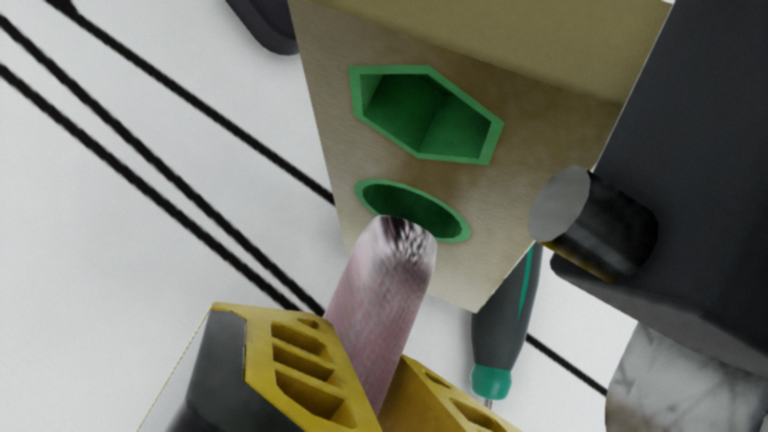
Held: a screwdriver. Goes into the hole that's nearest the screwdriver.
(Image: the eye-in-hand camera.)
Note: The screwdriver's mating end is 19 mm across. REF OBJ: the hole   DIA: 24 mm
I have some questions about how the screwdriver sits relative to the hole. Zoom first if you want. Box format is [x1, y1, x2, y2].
[300, 150, 540, 390]
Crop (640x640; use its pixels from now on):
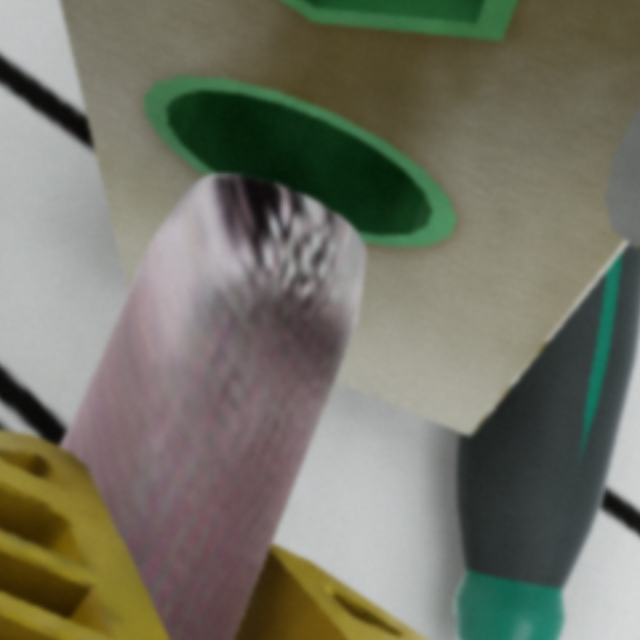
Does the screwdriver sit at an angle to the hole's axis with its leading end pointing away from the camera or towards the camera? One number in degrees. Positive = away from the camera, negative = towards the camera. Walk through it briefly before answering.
If it were straight, the screwdriver would be seen about 71° from end-on
It's seen about 73° from end-on
Its rear end leans 73 - 71 = 2° away from the camera, so its leading end points towards the camera
Answer: -2
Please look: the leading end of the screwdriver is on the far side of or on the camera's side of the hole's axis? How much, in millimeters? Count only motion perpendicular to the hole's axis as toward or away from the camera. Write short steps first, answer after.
Leading end at (286, 202), hole at (296, 166)
Gap along the axis ≈ 1.5 mm
Pushed straight in, it lands at (293, 187)
Its miss has a component of 19.8 px away from the camera
Scale that way ≈ 3.87 px/mm
Offset = 19.8 / 3.87 = 5.1 mm
Answer: Far side, 5.1 mm
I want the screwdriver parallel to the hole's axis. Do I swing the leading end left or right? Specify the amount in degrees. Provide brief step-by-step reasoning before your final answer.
Leading end at (286, 202)
30 mm back along its center line: (153, 526)
If it were straight, that would be at (147, 523)
The difference has a component of 6.7 px right
At about 12.29 px/mm, that's 6.7 / 12.29 = 0.5 mm
Its rear end leans asin(0.5 / 30) = 1° that way, so its leading end points left
Answer: Right, 1°
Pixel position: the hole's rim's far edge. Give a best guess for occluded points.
(279, 207)
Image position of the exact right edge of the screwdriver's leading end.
(369, 236)
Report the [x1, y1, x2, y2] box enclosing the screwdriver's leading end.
[205, 159, 370, 242]
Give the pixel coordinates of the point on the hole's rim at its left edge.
(165, 109)
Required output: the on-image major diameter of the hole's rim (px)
287 px
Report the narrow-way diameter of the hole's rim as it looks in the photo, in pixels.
98 px
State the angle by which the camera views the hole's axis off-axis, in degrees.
70°
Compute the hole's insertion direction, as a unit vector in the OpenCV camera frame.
[0.39, -0.86, 0.32]
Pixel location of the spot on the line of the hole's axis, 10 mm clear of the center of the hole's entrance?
(251, 271)
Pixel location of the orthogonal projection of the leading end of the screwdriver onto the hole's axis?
(289, 182)
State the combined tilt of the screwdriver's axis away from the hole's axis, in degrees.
2°
